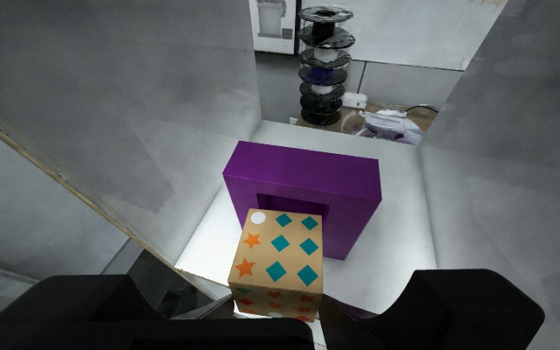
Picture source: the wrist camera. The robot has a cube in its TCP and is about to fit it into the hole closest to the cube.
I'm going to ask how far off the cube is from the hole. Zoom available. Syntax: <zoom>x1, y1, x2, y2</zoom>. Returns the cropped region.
<zoom>200, 150, 380, 330</zoom>
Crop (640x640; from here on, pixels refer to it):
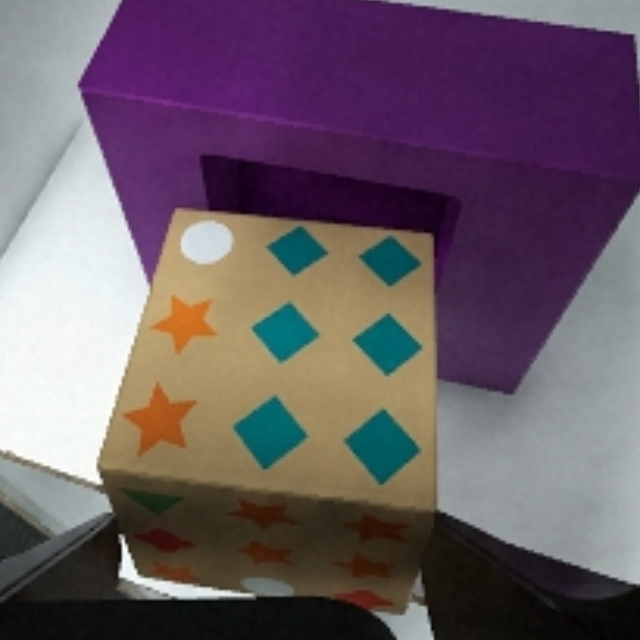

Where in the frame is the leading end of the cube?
(300, 290)

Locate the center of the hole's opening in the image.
(325, 240)

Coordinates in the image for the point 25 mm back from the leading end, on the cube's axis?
(288, 387)

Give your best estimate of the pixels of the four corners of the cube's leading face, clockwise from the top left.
(175, 202), (434, 228), (406, 364), (195, 339)

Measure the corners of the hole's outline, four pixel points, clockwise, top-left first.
(197, 151), (465, 197), (430, 313), (220, 271)

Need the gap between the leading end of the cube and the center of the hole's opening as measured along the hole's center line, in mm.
15.3

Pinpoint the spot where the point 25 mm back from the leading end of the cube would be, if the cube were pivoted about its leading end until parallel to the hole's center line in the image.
(278, 392)

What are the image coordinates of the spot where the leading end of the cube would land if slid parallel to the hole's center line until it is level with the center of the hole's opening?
(313, 236)

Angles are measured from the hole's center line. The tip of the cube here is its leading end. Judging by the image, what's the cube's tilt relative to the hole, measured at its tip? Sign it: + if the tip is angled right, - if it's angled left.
-4°

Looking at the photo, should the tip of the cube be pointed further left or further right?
It should be pointed further right.

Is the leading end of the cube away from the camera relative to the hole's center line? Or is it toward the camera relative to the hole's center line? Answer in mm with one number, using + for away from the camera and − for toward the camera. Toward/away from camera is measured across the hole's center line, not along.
-0.5

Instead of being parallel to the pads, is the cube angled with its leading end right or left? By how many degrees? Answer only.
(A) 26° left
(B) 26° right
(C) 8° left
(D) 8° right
D

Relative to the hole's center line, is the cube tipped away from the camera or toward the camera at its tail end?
toward

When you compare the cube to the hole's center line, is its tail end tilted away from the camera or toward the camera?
toward
